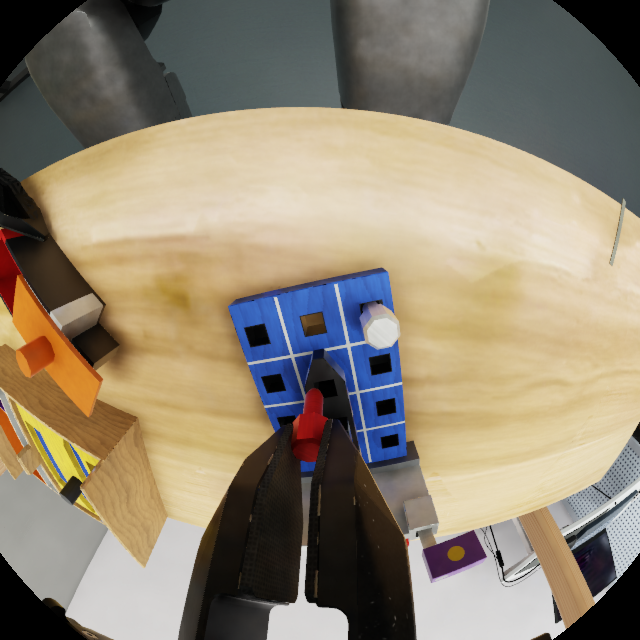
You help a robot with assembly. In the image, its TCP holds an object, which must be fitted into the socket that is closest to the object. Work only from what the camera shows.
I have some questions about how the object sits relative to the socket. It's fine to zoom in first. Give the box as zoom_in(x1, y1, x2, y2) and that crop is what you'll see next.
zoom_in(260, 360, 390, 490)
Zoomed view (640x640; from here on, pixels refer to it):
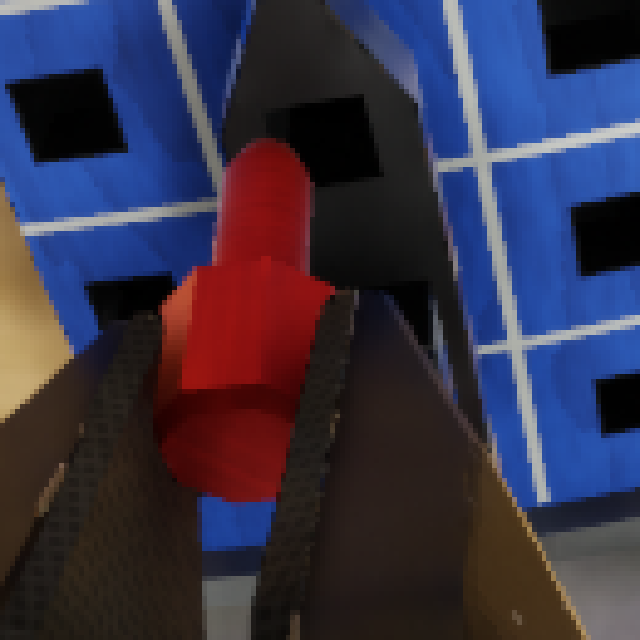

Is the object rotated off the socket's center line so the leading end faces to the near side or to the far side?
Near side

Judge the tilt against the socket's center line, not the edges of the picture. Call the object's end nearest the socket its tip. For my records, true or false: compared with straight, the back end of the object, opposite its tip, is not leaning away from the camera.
False
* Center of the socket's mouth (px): [323, 144]
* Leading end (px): [268, 158]
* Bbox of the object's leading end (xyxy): [232, 131, 304, 185]
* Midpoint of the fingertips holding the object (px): [257, 326]
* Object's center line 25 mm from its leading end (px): [246, 431]
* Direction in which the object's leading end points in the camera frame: [0.04, -0.43, 0.90]
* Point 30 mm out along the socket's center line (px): [317, 440]
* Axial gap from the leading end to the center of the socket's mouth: 3 mm
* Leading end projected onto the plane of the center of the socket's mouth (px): [270, 136]
